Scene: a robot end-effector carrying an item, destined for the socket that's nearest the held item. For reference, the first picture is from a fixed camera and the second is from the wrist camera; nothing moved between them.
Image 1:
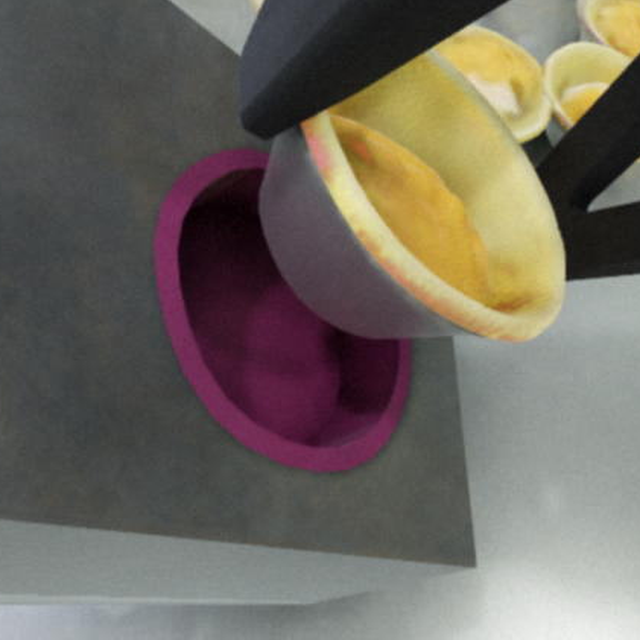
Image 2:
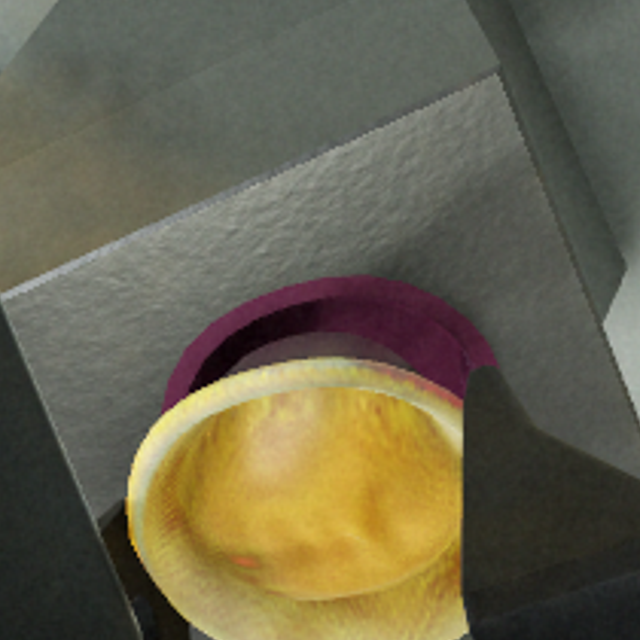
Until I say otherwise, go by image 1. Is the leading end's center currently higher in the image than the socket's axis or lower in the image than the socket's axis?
higher
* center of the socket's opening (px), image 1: (306, 300)
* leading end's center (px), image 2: (322, 422)
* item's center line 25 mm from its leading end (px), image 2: (325, 538)
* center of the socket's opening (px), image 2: (332, 425)
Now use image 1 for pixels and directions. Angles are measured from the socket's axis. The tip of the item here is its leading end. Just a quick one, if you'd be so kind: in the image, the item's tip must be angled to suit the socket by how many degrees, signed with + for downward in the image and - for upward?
-7°
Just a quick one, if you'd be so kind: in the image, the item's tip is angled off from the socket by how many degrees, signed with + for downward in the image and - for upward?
+7°
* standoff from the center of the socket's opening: 0.7 cm
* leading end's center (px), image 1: (340, 249)
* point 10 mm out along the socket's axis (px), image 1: (354, 276)
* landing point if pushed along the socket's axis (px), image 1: (308, 266)
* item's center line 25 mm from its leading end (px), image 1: (459, 158)
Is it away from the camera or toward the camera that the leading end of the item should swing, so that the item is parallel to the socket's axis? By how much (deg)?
toward, 1 deg
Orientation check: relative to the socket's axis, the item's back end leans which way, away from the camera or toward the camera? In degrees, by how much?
toward, 1 deg
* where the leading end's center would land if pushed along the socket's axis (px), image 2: (316, 393)
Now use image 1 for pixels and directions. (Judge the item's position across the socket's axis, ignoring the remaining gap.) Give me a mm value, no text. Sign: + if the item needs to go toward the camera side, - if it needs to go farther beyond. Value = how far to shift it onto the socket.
5
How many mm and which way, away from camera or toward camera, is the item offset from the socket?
5 mm away from the camera.
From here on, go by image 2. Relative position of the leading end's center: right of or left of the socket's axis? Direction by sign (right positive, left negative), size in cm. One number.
-0.1
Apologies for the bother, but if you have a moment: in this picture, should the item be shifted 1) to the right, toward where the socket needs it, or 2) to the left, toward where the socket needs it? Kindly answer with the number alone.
1
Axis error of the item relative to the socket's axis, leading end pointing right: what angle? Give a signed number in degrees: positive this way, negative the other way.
6
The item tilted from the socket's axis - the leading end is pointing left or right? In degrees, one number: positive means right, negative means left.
6
